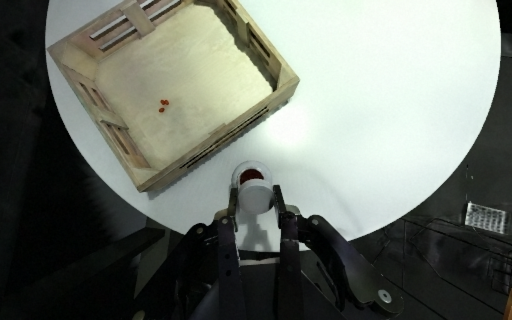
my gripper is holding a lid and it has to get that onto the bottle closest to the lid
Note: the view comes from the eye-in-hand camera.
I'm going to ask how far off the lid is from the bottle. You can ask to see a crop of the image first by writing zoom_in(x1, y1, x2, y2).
zoom_in(210, 140, 310, 240)
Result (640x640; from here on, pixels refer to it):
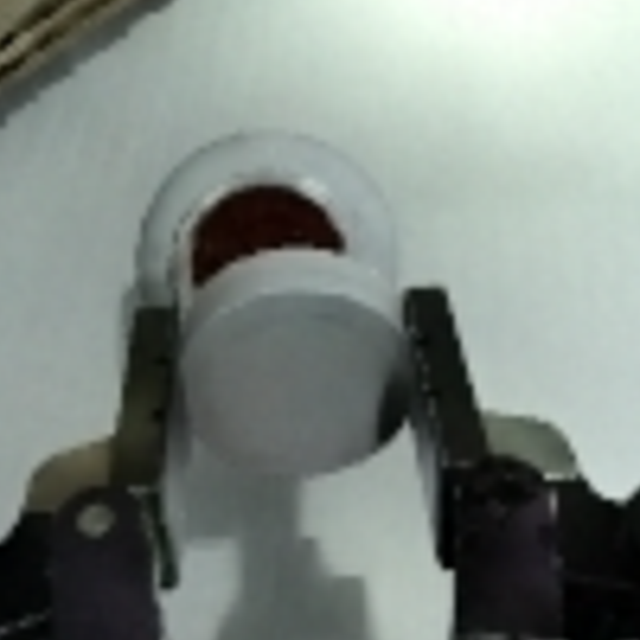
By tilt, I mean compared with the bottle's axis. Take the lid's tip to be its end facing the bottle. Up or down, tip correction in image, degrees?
Down 32°
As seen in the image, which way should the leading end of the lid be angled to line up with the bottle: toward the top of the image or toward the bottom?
bottom
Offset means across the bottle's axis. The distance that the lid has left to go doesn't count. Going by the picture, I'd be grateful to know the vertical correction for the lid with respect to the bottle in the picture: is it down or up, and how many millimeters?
Up, 12.4 mm
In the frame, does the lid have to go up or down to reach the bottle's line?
It has to go up in the frame.
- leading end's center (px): (295, 344)
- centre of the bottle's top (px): (264, 267)
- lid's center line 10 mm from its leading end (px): (297, 384)
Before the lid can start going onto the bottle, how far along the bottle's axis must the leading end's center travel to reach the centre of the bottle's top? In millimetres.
Hard to tell when looking along the axis: probably 0 to 16 mm. A side view would help.
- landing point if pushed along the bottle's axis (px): (295, 335)
